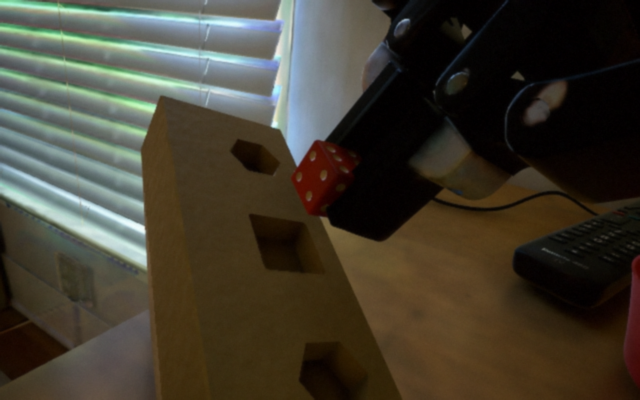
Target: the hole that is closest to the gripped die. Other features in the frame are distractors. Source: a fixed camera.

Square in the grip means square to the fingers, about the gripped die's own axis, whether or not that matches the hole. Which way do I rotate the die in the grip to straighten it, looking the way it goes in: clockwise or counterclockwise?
clockwise
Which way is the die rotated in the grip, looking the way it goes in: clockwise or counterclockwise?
counterclockwise
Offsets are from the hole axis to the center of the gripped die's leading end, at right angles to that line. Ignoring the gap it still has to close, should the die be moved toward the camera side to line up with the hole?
Yes
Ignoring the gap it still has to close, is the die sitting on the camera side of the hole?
No
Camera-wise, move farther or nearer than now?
Nearer
